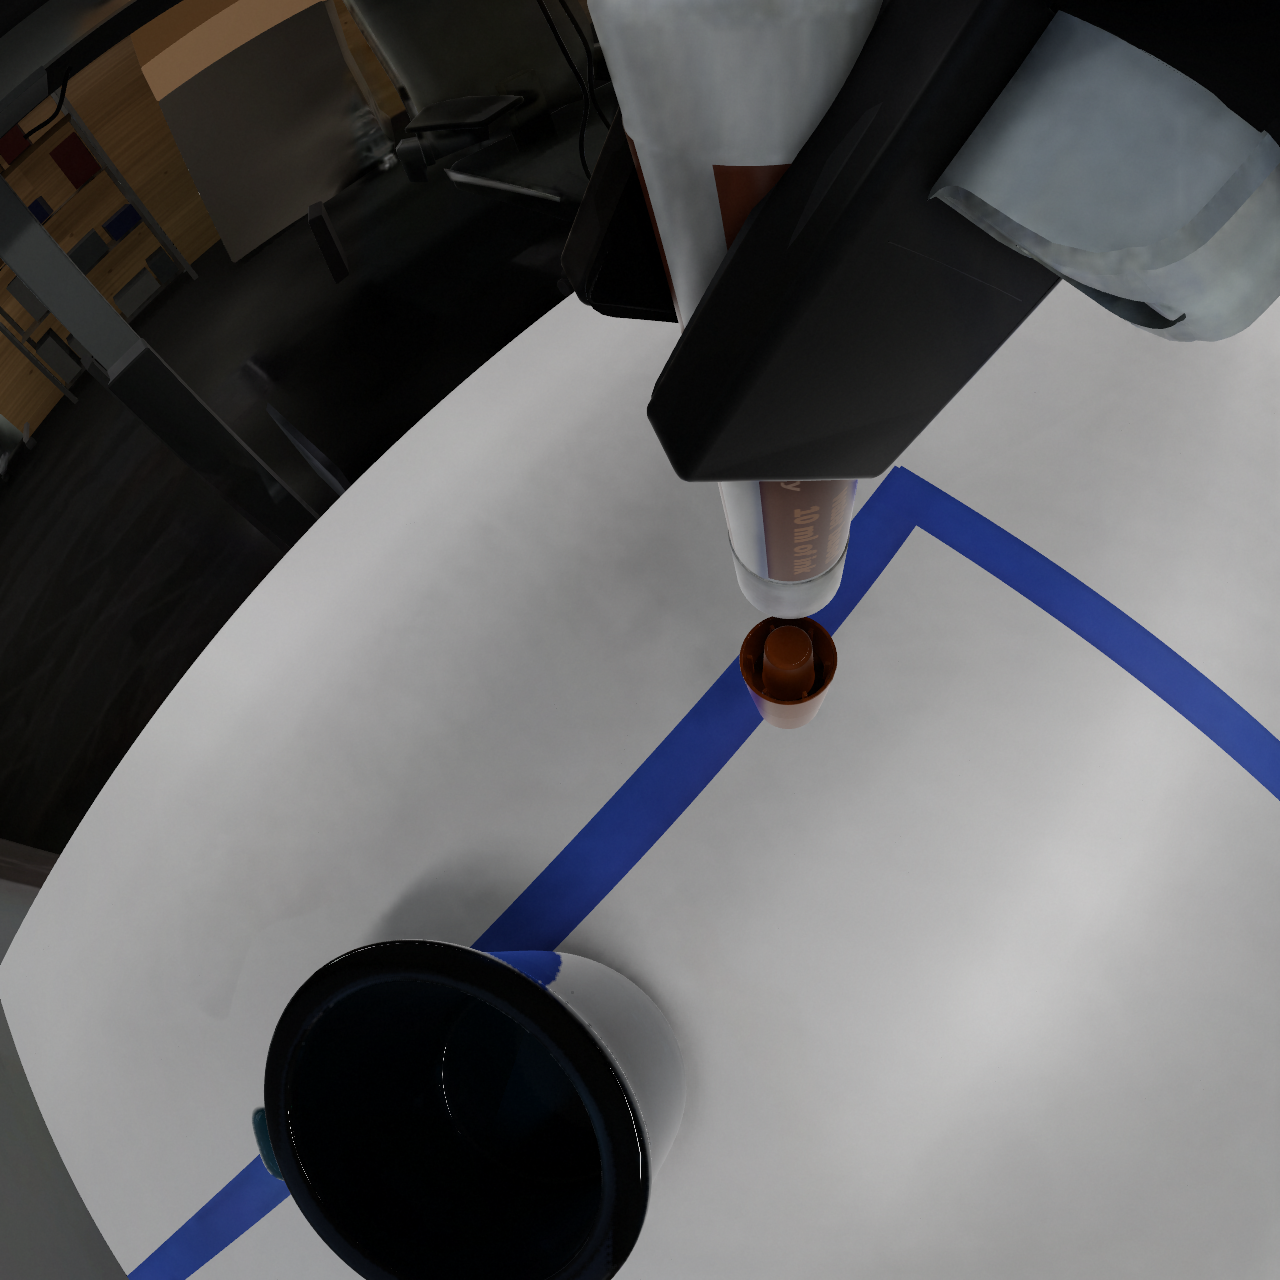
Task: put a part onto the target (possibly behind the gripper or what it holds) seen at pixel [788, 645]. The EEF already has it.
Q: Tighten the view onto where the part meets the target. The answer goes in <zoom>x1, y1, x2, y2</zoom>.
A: <zoom>580, 430, 890, 740</zoom>
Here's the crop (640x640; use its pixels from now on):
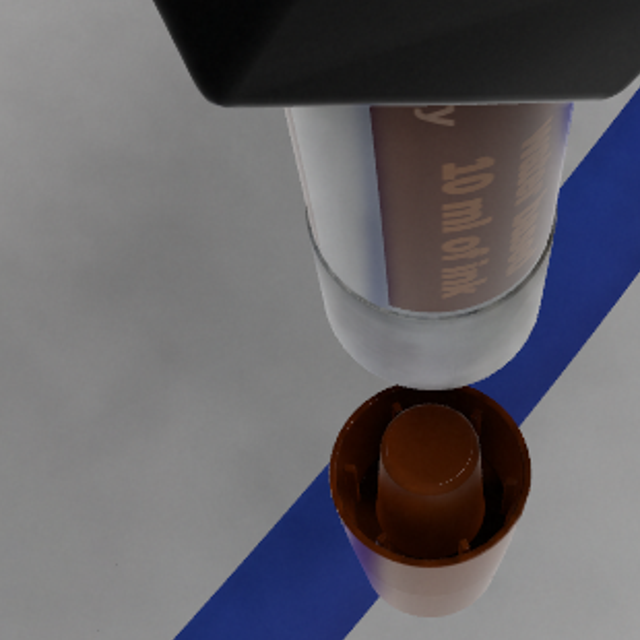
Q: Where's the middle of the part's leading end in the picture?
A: [432, 287]
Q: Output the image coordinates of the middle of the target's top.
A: [429, 445]
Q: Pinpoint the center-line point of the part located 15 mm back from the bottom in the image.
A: [431, 209]
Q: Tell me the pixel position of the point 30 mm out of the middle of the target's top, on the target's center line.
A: [426, 265]
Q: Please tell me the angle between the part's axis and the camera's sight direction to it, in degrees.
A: 22
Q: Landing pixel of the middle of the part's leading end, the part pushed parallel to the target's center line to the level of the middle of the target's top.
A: [433, 361]
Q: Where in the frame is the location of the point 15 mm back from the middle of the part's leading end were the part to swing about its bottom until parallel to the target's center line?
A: [429, 181]
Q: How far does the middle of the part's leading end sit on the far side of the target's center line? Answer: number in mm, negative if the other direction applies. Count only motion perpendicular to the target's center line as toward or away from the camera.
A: +8.2
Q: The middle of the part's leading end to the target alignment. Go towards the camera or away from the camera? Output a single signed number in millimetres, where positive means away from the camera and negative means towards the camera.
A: -8.2
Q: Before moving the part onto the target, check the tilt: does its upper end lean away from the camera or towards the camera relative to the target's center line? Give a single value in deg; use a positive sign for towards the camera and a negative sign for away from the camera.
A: +9
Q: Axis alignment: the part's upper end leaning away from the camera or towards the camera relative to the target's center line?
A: towards
